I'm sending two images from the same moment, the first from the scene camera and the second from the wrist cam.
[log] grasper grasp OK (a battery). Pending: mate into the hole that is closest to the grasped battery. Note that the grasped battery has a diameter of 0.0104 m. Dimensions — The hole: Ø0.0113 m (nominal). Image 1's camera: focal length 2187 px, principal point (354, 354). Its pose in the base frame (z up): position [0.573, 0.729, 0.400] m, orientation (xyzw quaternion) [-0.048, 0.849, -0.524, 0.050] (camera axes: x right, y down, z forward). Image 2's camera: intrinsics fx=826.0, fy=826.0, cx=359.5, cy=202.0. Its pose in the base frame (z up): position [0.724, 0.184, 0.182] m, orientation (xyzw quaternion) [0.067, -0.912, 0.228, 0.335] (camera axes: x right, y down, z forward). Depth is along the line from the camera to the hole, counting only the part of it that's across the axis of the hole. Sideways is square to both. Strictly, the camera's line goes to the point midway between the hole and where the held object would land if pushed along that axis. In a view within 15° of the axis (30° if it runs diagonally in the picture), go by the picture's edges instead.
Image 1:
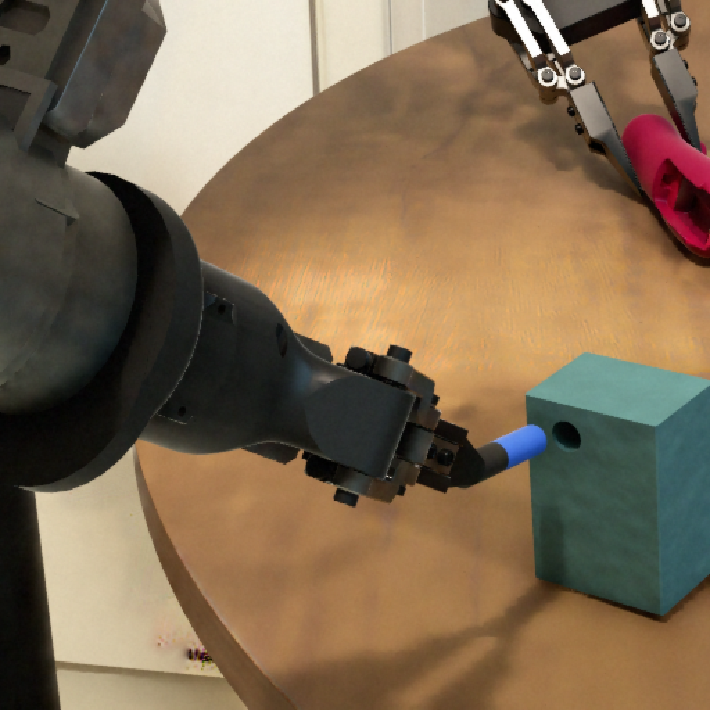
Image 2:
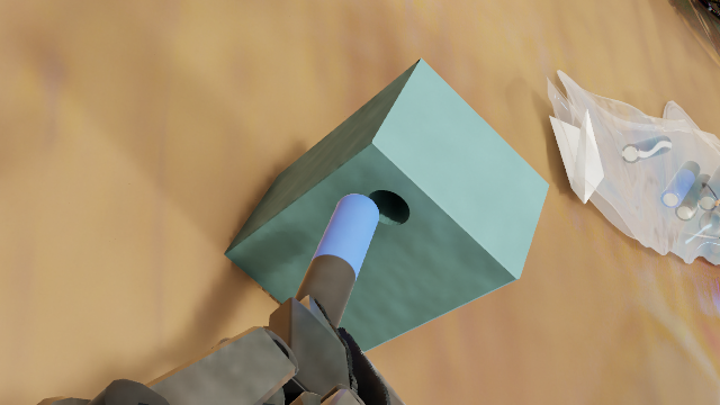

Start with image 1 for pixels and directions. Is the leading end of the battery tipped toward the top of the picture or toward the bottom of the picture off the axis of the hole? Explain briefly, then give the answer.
Leading end at (535, 438)
20 mm back along its center line: (502, 454)
If it were straight, that would be at (501, 463)
The difference has a component of 7.2 px toward the top of the picture
At about 3.1 px/mm, that's 7.2 / 3.1 = 2.3 mm
Its back end leans asin(2.3 / 20) = 7° that way, so its leading end points toward the bottom of the picture
Answer: Down
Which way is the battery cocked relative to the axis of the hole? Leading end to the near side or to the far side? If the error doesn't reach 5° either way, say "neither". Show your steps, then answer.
Leading end at (535, 438)
20 mm back along its center line: (502, 454)
If it were straight, that would be at (501, 463)
The difference has a component of 5.5 px to the near side
At about 2.23 px/mm, that's 5.5 / 2.23 = 2.5 mm
Its back end leans asin(2.5 / 20) = 7° that way, so its leading end points to the far side
Answer: Far side
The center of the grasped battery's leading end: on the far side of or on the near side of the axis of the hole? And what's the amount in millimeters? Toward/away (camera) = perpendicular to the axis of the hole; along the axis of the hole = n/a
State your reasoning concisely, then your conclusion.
Image 1: leading end at (535, 438), hole at (566, 436)
Image 2: leading end at (359, 208), hole at (388, 208)
Let g be the gap along the axis, d the offset away from image 1's camera, and s the offset downward in image 1
s ≈ -5.4 mm
In image 1 it looks 8.5 mm out along the axis: 0.67 g + 0.74 d = 8.5
In image 2 it looks -5.9 mm across the axis (right is positive): -0.94 d + 0.35 s = -5.9
Solving: g = 8.0 mm, d = 4.3 mm
Answer: 4.3 mm to the far side
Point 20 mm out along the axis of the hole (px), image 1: (533, 461)
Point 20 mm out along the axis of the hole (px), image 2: (359, 263)
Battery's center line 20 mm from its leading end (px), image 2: (337, 260)
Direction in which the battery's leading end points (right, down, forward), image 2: [0.24, -0.56, 0.79]
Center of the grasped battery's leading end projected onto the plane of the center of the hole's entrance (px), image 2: (371, 187)
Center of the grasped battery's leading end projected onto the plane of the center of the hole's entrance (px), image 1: (548, 429)
